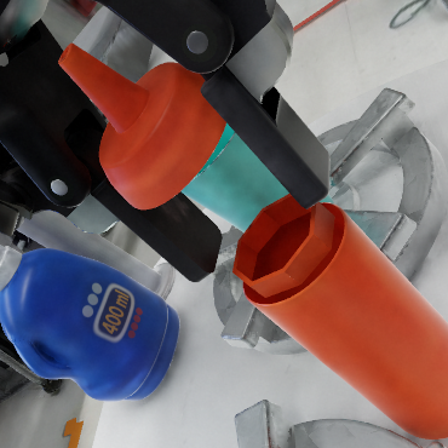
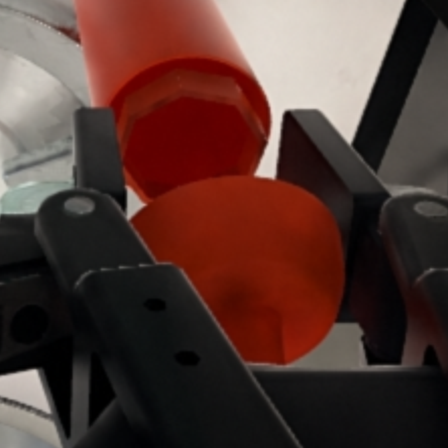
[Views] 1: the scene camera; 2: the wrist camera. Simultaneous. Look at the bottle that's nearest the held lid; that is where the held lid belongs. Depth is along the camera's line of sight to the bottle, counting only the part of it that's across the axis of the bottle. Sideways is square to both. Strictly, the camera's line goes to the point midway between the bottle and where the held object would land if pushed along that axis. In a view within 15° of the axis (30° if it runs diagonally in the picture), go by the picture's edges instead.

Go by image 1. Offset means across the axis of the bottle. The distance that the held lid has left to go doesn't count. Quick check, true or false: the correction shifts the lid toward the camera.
True
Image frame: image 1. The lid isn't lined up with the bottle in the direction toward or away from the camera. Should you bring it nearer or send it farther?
Nearer
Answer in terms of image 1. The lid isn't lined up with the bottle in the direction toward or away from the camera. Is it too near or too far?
Too far
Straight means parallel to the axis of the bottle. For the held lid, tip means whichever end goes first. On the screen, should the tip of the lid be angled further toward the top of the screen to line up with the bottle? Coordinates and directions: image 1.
No
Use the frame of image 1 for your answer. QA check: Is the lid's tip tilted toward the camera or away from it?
The tip is tilted 7° away from the camera.
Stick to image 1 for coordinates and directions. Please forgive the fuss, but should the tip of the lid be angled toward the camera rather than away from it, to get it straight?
Yes
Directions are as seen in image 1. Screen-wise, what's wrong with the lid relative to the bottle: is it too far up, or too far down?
It's too far up on the screen.
